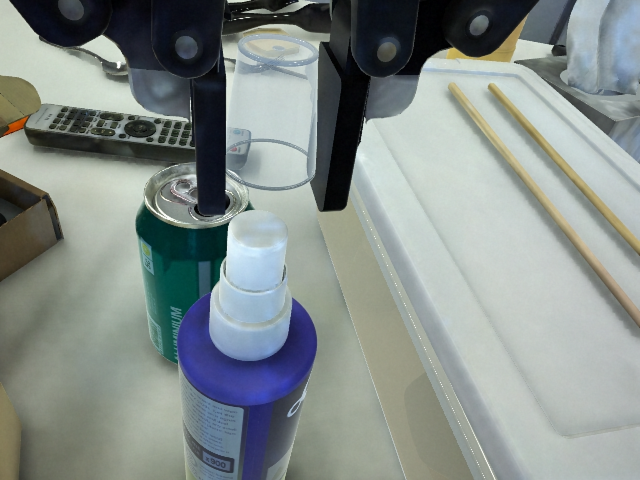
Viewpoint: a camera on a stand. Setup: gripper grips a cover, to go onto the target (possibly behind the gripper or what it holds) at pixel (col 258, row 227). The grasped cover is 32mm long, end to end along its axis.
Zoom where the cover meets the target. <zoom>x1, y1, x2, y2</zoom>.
<zoom>120, 0, 410, 290</zoom>
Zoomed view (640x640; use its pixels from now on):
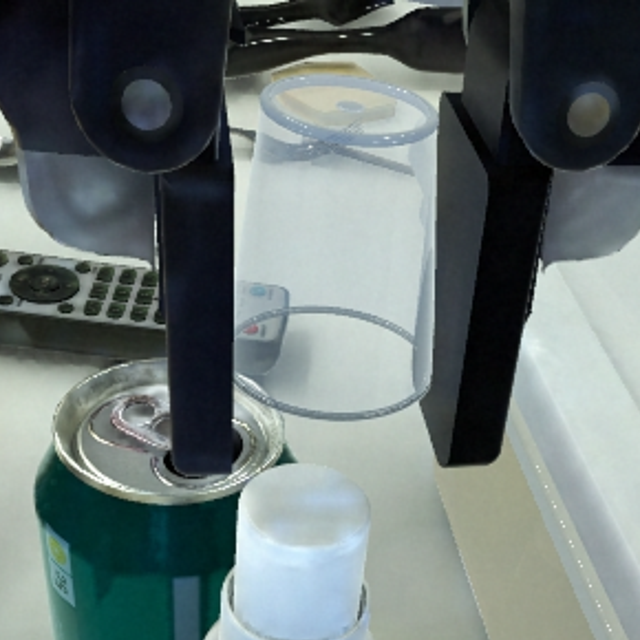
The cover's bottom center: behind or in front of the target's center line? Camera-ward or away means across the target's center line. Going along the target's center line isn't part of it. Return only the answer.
Behind
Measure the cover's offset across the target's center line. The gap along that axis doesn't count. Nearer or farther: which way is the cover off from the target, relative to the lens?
Farther
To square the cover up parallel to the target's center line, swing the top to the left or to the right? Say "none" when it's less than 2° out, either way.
none
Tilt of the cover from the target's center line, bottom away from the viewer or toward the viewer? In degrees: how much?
3° toward
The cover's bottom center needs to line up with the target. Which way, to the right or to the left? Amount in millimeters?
1 mm left
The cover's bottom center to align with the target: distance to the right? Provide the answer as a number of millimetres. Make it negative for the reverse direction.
-1
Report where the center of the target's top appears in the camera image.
(305, 502)
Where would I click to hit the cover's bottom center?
(328, 363)
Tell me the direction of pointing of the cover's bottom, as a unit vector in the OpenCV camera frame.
[-0.14, 0.77, 0.63]
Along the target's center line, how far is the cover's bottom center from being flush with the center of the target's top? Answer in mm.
20 mm
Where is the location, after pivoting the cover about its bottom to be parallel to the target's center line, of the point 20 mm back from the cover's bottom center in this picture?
(343, 212)
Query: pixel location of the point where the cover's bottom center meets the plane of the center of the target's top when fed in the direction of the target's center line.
(316, 487)
